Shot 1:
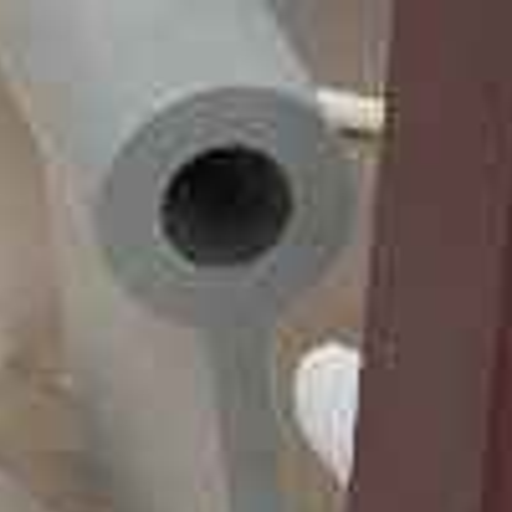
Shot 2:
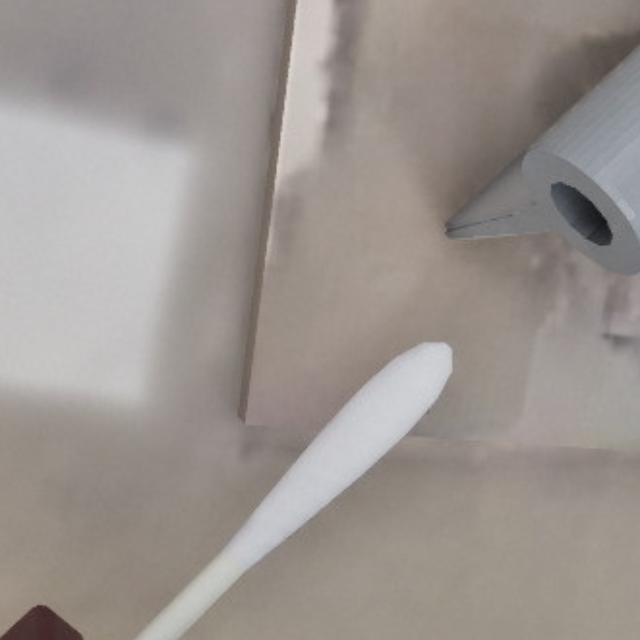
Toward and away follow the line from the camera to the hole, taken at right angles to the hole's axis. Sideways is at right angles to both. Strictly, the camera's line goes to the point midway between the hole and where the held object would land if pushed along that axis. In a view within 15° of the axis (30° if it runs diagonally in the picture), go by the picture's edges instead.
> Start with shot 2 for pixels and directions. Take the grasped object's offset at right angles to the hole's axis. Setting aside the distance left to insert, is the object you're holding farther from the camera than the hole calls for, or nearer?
Farther
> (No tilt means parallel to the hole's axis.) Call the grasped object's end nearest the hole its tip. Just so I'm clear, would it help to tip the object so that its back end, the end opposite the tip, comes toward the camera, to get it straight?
No
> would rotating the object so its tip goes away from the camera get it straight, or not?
no
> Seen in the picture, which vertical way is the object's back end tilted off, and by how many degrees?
Down, 2.2°
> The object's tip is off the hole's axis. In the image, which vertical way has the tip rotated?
Up
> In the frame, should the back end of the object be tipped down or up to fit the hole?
up
